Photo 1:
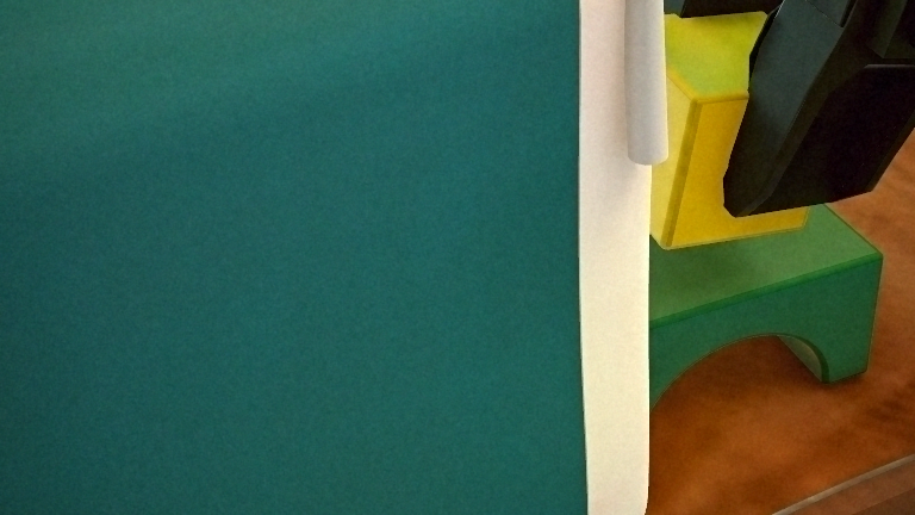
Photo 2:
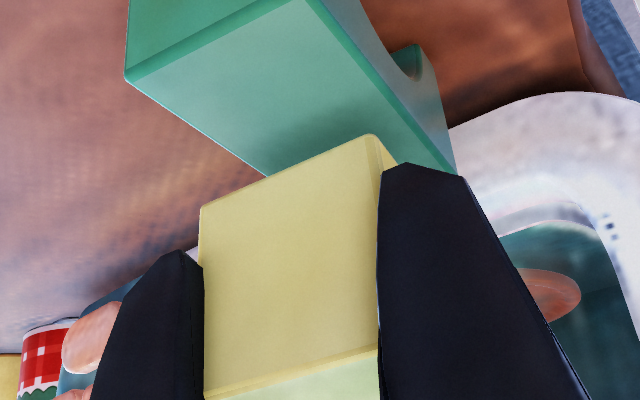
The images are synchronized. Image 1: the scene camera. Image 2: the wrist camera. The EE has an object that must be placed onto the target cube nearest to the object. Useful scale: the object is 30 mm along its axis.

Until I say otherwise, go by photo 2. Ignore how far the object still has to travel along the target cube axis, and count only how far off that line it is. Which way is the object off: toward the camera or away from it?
Away from the camera, 1.8 mm.

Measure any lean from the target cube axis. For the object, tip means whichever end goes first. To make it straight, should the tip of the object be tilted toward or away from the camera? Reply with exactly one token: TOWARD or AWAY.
TOWARD

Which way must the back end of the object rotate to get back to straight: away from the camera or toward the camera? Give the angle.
Away from the camera, 9.0°
